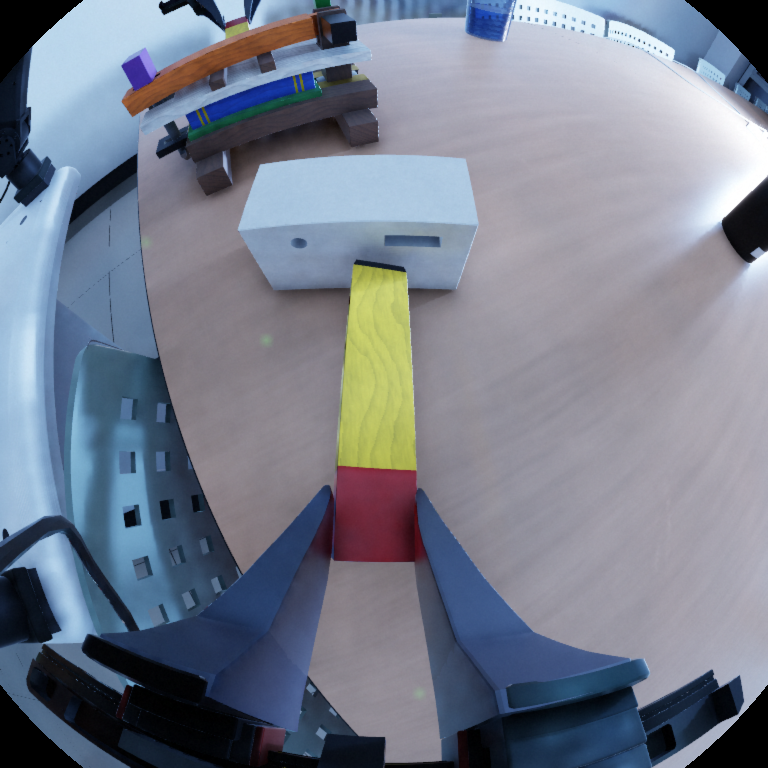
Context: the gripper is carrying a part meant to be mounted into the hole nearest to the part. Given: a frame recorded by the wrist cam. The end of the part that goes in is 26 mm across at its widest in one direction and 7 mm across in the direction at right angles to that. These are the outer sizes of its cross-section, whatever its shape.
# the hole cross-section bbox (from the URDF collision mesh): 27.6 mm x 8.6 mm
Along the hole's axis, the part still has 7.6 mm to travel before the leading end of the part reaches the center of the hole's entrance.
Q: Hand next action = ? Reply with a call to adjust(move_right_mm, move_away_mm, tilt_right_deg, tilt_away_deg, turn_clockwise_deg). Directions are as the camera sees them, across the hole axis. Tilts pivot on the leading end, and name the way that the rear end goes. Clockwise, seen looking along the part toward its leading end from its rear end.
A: adjust(16.0, -8.5, -1, 13, -12)
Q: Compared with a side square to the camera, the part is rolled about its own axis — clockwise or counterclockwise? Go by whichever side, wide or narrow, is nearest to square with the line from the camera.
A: Clockwise
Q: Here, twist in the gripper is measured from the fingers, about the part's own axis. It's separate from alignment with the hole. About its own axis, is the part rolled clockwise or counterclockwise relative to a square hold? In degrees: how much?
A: Clockwise, 13 degrees
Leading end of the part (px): (380, 263)
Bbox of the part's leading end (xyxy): [355, 258, 404, 268]
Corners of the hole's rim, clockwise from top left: (384, 235), (442, 236), (440, 247), (384, 246)
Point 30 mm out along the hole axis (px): (414, 294)
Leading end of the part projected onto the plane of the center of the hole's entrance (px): (380, 251)
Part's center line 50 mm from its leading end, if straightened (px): (377, 359)
